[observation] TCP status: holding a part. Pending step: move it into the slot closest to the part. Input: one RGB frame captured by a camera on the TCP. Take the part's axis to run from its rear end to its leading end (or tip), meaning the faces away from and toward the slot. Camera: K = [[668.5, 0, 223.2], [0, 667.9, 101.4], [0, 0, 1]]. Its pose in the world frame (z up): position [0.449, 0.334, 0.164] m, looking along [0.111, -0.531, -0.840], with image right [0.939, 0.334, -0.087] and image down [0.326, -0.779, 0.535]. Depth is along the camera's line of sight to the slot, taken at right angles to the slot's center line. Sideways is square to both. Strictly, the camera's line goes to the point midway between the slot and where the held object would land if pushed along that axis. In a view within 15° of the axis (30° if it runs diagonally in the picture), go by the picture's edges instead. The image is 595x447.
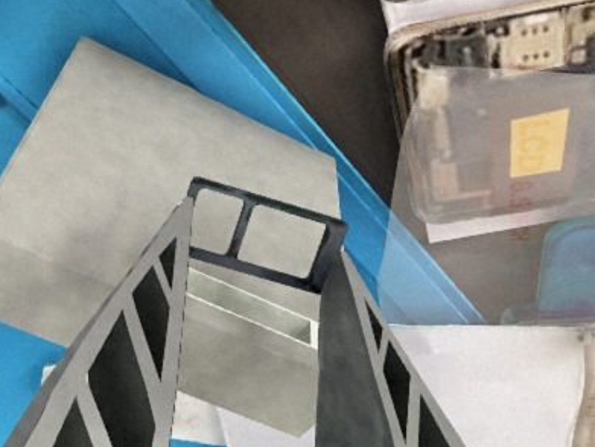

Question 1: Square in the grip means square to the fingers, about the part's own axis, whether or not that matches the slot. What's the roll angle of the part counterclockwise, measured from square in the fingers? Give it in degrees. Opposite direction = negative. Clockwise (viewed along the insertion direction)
-2

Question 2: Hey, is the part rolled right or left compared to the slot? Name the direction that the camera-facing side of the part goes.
right

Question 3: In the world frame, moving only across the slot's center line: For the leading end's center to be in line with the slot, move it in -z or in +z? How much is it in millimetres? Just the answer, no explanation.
-z, 10 mm

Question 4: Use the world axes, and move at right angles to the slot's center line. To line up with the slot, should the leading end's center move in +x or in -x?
+x

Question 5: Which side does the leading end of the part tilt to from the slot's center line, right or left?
right

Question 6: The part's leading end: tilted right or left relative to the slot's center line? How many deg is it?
right, 18°

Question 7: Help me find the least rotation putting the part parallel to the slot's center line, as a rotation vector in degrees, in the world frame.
[28, -4, -7]

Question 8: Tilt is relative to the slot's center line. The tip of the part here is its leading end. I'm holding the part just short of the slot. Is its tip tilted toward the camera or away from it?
Toward the camera.

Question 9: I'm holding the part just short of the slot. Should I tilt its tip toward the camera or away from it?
Away from the camera.

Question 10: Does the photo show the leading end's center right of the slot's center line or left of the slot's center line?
left

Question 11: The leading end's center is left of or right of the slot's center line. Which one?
left

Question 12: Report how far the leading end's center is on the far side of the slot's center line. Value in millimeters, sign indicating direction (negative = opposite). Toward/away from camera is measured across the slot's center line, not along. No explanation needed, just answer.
-12

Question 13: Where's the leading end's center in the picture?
[247, 274]

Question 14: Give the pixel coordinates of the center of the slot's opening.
[237, 301]

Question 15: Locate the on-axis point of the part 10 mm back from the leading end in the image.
[266, 223]

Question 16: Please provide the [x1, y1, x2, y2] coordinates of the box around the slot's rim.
[157, 257, 311, 345]

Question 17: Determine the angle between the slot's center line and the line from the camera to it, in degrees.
47°

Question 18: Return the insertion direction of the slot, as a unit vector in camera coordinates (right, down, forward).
[-0.46, 0.73, 0.51]

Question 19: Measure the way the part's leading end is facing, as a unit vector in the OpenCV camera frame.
[-0.34, 0.94, 0.07]

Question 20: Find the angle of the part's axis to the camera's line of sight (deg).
73°

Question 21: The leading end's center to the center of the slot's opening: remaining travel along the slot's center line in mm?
18 mm

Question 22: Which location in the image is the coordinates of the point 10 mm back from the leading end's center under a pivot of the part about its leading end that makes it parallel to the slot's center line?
[275, 240]

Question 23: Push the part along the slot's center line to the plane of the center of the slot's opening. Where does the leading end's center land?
[203, 330]

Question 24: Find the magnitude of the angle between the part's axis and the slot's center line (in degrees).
29°
